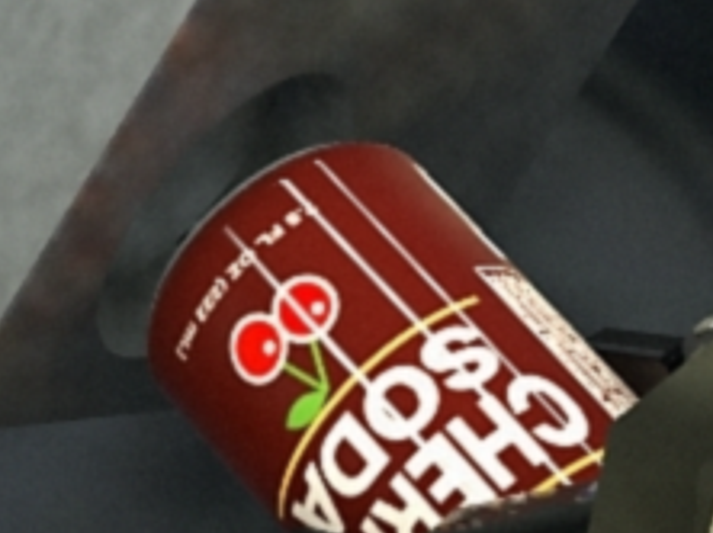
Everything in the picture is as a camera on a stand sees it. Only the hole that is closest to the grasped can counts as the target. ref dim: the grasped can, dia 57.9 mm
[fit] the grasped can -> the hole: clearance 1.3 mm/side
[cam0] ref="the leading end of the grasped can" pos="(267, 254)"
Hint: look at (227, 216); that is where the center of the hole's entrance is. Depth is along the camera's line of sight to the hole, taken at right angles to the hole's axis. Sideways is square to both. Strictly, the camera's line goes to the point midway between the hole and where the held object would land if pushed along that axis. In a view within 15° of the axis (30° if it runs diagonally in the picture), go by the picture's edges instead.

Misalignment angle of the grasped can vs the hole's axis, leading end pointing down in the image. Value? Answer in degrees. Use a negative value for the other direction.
-6
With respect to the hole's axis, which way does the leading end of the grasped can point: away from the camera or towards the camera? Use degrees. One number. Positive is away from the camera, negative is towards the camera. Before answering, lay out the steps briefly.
If it were straight, the grasped can would be seen about 67° from end-on
It's seen about 61° from end-on
Its back end leans 67 - 61 = 6° towards the camera, so its leading end points away from the camera
So: 6
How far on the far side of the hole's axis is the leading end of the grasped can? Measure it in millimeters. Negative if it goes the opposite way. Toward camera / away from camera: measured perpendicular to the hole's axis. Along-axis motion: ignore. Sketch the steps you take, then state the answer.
Leading end at (267, 254), hole at (227, 216)
Gap along the axis ≈ 9.2 mm
Pushed straight in, it lands at (230, 222)
Its miss has a component of 6.0 px away from the camera
Scale that way ≈ 2.35 px/mm
Offset = 6.0 / 2.35 = 2.6 mm
So: 2.6
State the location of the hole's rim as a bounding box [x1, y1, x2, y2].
[97, 72, 354, 357]
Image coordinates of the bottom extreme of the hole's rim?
(111, 351)
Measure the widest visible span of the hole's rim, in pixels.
355 px
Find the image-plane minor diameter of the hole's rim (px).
142 px
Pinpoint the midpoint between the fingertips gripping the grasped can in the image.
(451, 484)
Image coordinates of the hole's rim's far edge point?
(279, 261)
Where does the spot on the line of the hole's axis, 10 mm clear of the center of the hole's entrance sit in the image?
(268, 251)
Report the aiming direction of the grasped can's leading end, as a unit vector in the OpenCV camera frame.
[-0.58, -0.64, 0.51]
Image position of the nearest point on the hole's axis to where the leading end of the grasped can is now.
(265, 248)
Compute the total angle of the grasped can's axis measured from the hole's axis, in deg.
9 degrees
